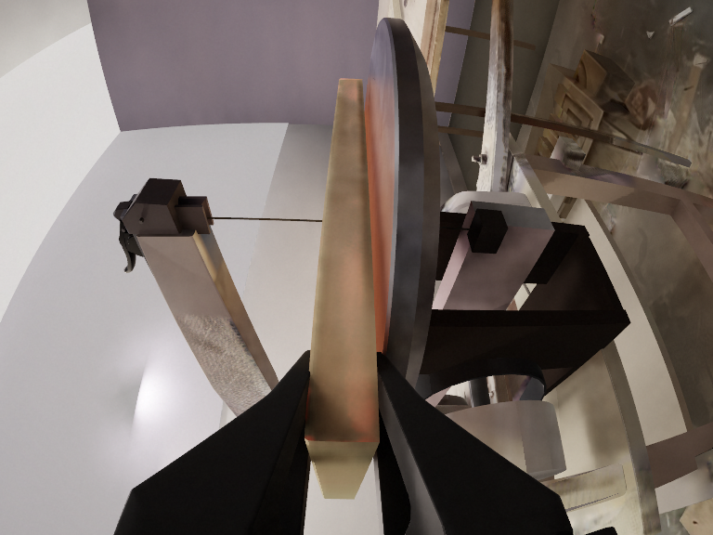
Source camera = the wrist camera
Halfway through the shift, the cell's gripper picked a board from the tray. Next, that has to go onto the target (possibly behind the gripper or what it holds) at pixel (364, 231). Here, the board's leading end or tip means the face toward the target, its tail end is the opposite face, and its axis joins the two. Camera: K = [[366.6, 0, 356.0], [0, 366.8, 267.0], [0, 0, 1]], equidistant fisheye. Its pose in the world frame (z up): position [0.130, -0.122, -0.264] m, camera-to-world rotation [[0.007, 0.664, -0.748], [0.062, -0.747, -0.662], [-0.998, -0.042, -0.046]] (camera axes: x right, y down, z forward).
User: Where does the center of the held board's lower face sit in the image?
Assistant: [359, 260]

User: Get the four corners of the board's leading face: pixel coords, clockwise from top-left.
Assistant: [362, 79], [379, 438], [354, 504], [354, 217]

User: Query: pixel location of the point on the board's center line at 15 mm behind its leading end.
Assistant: [333, 259]

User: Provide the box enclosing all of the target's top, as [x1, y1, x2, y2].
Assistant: [353, 16, 395, 444]

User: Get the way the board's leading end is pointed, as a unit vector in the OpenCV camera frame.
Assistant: [1.00, 0.03, 0.04]

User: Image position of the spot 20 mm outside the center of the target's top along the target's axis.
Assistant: [330, 229]

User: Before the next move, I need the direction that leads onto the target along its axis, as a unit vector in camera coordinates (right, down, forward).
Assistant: [1.00, 0.04, 0.05]

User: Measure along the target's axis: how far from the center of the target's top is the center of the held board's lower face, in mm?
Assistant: 2.5 mm

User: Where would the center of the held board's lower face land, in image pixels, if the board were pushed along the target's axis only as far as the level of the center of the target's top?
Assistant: [363, 260]

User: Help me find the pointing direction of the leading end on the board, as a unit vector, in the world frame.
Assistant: [0.00, 0.01, -1.00]

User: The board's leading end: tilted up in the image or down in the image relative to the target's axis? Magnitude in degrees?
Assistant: up, 0.6°

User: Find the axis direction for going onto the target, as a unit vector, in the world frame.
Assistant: [0.00, 0.00, -1.00]

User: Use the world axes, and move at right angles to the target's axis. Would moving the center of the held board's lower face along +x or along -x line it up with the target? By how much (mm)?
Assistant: -x, 12.7 mm
